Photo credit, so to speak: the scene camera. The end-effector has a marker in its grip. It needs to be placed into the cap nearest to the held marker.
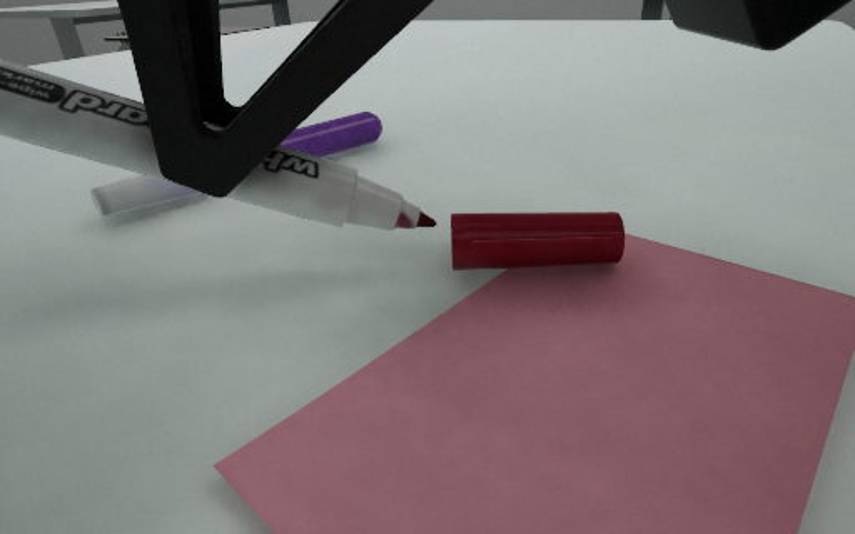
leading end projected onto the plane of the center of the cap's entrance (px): (451, 224)
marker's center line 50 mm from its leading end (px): (253, 170)
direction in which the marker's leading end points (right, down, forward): [0.93, 0.25, 0.27]
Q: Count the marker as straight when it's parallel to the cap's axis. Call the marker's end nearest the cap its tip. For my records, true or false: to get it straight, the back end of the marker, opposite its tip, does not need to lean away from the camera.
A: False
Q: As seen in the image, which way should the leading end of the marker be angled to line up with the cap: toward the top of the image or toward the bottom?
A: top
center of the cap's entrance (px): (451, 242)
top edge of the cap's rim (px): (451, 216)
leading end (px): (437, 224)
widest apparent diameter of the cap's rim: 50 px
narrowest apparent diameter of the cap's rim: 1 px
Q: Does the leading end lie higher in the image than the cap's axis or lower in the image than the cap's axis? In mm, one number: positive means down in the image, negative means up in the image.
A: -5.0
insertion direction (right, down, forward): [1.00, -0.02, -0.06]
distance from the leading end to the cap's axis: 5.9 mm
